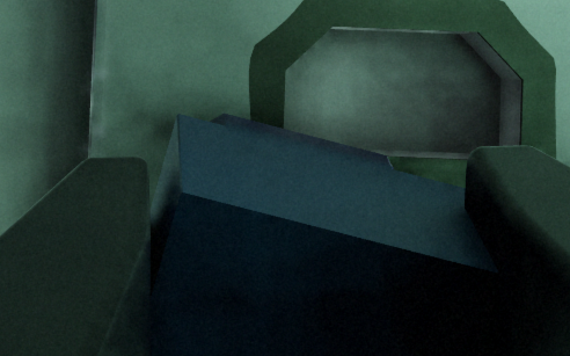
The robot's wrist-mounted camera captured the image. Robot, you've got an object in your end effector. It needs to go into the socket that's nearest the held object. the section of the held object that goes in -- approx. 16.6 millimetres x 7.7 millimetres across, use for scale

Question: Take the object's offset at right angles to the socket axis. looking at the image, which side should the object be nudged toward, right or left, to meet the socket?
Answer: right
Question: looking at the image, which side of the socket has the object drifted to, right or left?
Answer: left
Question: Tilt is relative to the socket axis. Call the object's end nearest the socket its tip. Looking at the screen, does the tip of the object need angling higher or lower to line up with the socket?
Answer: Lower
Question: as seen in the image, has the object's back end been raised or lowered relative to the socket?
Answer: it's been lowered.
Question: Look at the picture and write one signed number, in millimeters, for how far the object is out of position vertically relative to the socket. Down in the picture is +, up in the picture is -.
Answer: +6.6 mm
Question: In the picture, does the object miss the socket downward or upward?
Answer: It misses downward in the picture.
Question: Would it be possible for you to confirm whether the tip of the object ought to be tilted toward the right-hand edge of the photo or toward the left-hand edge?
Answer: It ought to be tilted toward the right-hand edge.
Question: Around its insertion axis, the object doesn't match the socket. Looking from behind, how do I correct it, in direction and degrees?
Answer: Counter-clockwise by 11°
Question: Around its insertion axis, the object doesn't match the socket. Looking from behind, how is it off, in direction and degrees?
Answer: Clockwise by 11°
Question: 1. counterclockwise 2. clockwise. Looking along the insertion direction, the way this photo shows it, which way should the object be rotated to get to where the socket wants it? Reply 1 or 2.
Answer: 1
